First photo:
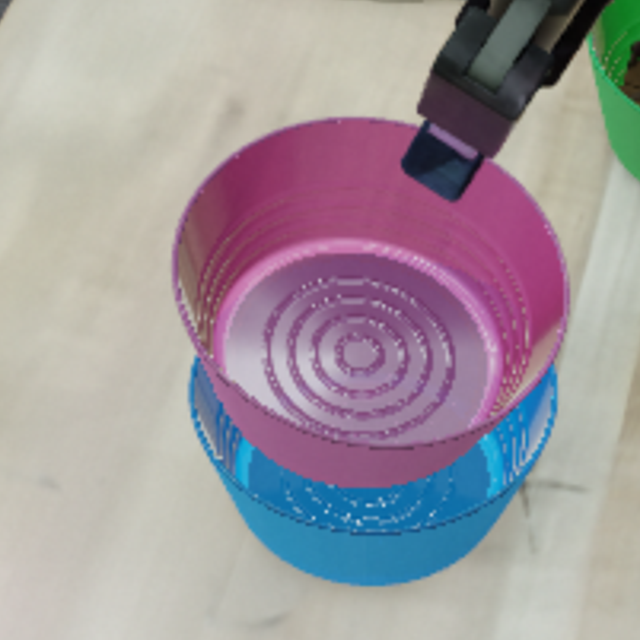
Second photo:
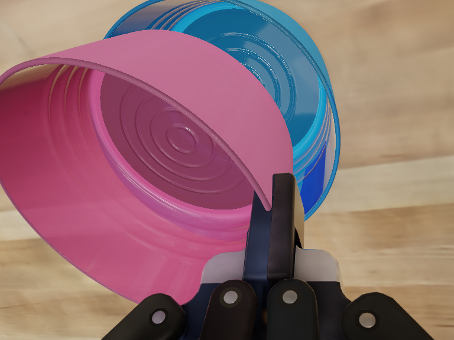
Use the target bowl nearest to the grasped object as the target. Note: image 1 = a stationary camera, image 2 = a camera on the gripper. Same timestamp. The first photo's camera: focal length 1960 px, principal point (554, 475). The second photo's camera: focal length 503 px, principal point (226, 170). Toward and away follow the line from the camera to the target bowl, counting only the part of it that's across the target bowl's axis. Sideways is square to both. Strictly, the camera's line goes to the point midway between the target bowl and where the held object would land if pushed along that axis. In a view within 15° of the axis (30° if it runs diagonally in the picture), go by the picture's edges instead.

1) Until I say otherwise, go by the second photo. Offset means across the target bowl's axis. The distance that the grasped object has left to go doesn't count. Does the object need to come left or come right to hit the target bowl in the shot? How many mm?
Right, 5 mm

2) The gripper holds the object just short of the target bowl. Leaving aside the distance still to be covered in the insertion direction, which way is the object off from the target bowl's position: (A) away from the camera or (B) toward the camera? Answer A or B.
B

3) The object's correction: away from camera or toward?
Away from the camera.

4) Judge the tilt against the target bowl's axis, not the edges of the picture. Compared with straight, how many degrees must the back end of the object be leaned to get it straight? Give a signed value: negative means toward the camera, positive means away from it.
-10°

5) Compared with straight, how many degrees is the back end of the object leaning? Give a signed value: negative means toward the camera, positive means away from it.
+10°
